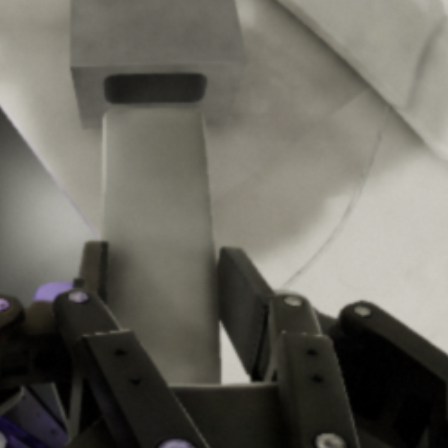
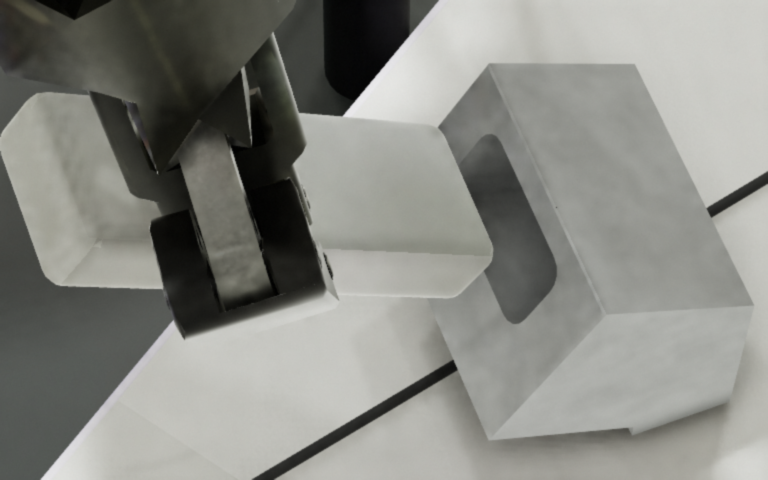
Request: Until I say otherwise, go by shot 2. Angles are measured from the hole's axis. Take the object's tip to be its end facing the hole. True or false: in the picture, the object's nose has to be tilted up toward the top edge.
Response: True
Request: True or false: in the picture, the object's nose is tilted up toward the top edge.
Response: False
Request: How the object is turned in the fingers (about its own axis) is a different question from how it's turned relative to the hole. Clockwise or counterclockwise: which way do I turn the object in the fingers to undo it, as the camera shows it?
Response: clockwise
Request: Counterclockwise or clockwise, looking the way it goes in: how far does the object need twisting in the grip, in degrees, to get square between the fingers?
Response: clockwise, 7 degrees
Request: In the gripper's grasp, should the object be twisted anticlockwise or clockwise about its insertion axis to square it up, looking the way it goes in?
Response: Clockwise
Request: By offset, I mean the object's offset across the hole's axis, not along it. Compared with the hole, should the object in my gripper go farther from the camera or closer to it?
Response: It should go farther from the camera.
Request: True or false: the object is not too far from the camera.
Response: True
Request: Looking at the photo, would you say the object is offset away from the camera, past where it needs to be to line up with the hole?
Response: No
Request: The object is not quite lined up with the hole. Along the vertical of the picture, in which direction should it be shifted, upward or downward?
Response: Downward
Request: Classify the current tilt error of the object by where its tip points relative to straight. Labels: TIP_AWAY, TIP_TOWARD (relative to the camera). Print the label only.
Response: TIP_AWAY
